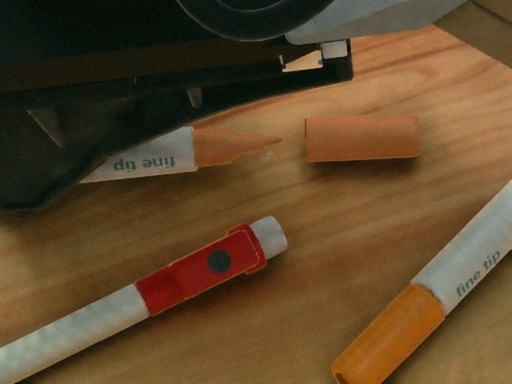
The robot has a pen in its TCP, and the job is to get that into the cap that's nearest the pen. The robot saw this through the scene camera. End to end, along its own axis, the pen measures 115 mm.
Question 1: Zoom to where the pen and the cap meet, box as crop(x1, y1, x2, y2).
crop(190, 60, 390, 260)
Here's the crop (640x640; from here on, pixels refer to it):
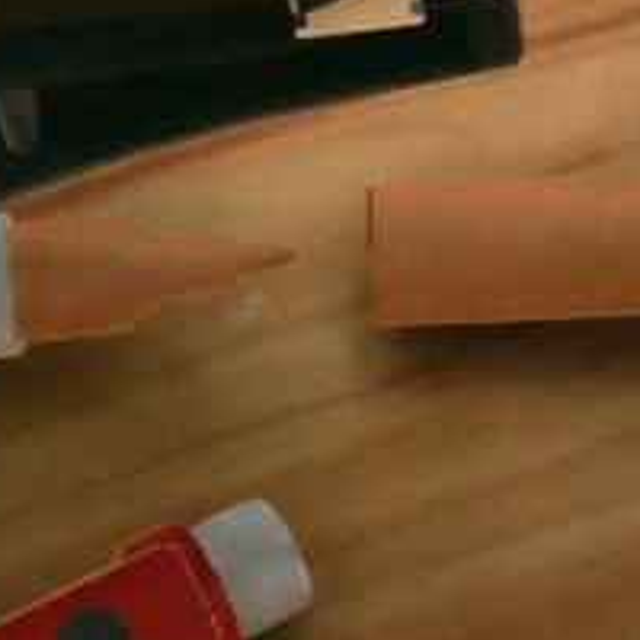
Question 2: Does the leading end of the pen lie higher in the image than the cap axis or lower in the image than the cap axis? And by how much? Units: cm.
0.0 cm
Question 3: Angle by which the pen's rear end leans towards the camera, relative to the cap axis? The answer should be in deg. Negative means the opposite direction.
2
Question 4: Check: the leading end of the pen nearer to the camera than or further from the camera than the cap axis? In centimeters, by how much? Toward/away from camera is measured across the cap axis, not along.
Unclear from this view: somewhere between 1.5 cm nearer and 0.7 cm further. A closer look or another angle would help.
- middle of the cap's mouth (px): (371, 254)
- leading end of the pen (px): (293, 253)
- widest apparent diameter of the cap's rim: 125 px
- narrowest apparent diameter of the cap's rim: 7 px
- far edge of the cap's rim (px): (374, 254)
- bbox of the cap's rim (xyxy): [367, 191, 375, 316]
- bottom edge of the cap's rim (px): (373, 317)
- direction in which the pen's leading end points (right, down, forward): [0.99, -0.10, -0.06]
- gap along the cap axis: 0.6 cm
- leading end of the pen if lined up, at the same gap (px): (296, 257)
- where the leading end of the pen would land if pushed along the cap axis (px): (369, 251)
